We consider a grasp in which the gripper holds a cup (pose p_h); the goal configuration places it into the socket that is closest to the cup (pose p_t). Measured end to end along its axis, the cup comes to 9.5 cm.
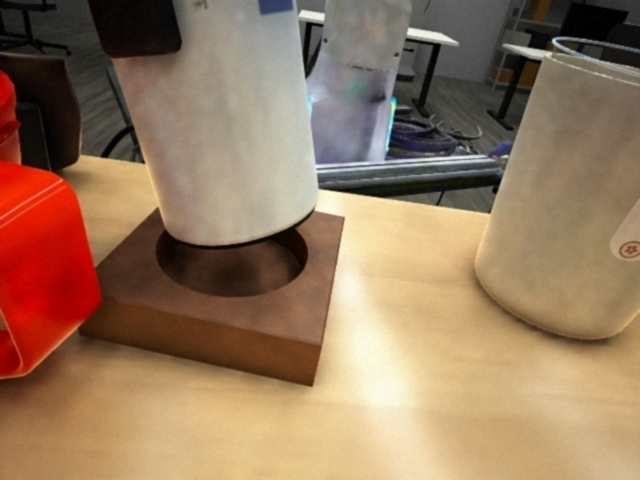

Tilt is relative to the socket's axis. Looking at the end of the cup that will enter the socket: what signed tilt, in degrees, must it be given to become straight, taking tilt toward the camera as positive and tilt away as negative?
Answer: -6°

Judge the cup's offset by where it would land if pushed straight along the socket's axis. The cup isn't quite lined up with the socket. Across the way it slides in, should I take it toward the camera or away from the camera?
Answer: toward

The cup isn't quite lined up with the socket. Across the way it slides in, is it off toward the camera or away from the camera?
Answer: away

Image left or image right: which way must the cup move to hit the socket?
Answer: Image left

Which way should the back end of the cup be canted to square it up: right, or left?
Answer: It should be canted right.

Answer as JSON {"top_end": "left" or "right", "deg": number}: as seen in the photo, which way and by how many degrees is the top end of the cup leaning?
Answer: {"top_end": "left", "deg": 16}
